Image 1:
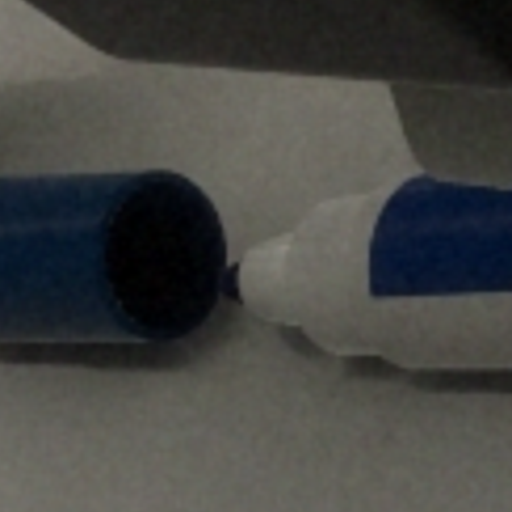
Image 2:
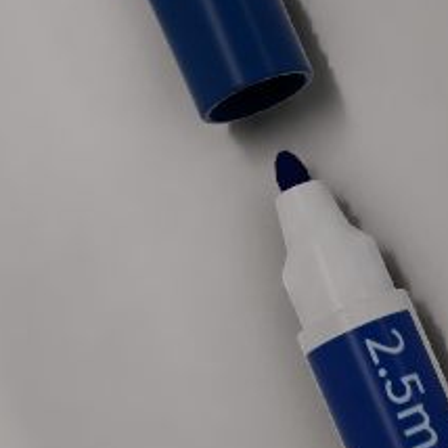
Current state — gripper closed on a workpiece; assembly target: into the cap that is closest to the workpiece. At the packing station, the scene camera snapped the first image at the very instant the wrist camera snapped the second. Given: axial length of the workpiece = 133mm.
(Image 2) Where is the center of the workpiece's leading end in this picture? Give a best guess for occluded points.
x=281, y=151
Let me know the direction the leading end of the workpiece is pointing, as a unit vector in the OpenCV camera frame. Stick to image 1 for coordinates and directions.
[-0.60, -0.02, 0.80]
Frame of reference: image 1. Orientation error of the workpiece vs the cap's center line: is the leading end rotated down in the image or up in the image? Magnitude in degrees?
down, 2°
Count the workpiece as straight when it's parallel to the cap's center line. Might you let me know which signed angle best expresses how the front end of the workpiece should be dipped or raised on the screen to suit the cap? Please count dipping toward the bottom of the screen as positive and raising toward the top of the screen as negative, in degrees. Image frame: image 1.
-2°
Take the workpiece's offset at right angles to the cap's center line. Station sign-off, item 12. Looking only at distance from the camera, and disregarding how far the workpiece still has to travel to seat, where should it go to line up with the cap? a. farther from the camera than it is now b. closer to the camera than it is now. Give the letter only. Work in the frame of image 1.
b
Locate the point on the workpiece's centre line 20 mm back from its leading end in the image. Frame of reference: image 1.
x=377, y=274
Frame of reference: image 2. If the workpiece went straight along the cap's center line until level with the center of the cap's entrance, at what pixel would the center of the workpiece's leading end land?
x=260, y=103
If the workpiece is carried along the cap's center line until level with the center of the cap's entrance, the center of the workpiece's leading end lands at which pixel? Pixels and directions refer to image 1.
x=174, y=283
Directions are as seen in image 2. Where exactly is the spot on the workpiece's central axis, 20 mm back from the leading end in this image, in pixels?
x=339, y=285
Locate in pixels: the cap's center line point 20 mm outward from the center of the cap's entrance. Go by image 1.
x=310, y=253
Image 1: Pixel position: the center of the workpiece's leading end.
x=224, y=283
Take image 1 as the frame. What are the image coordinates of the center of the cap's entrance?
x=164, y=256
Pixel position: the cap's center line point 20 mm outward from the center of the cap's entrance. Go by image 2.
x=317, y=234
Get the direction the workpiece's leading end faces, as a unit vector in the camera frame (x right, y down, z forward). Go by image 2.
[-0.40, -0.90, 0.15]
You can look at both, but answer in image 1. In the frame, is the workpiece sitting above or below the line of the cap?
Below
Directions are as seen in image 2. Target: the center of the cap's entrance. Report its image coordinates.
x=258, y=98
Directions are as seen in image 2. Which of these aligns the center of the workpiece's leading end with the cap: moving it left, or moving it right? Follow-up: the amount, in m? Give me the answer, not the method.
0.0000 m
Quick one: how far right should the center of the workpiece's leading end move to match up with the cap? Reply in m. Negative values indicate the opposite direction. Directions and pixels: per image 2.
0.0000
